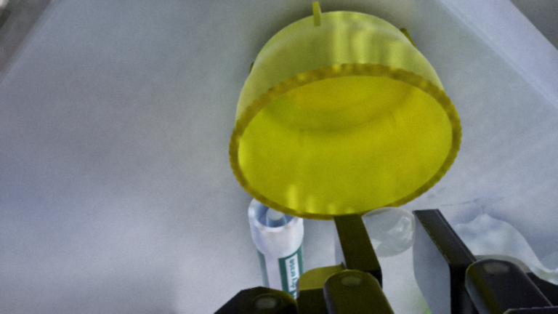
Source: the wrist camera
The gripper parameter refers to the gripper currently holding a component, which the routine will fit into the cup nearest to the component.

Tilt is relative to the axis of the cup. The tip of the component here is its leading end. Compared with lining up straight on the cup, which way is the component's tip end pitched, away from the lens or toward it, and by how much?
Away from the lens, 4°
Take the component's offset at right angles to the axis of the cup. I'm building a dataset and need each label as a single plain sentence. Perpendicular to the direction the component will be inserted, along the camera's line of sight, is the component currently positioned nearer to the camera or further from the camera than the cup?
It is positioned further from the camera.
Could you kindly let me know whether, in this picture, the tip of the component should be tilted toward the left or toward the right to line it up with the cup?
The tip should be tilted toward the right.
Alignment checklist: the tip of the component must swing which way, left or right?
right
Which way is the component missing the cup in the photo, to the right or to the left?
It's missing it to the right.
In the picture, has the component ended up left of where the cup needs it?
No
